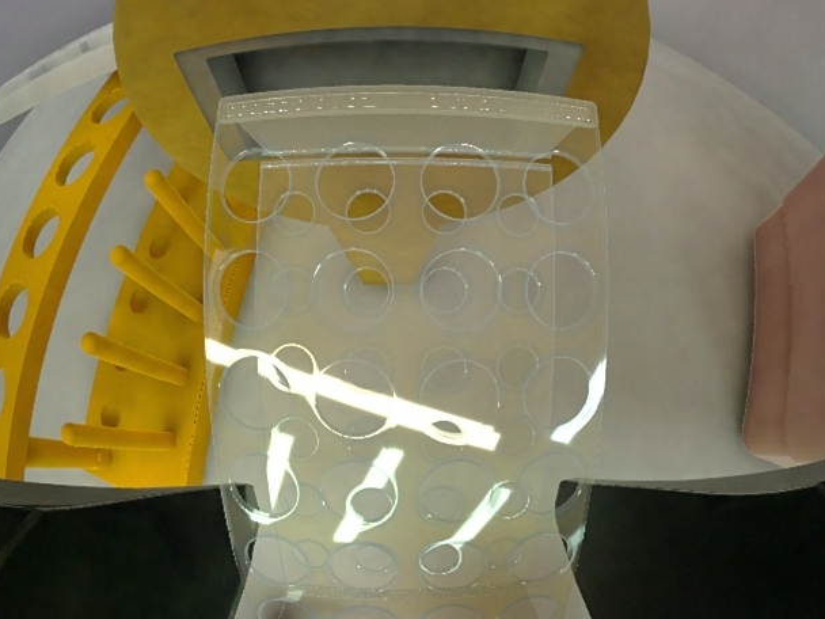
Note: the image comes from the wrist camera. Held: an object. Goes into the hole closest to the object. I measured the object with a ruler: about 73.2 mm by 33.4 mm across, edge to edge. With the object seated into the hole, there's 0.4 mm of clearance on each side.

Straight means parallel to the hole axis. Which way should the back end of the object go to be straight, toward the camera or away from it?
Toward the camera, by 20°.
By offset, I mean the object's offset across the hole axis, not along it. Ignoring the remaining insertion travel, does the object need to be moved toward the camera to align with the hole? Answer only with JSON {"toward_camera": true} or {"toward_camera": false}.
{"toward_camera": false}
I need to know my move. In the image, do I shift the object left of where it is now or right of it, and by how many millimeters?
Left of it, 7.3 mm
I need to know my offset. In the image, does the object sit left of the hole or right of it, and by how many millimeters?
Right of it, 7.3 mm
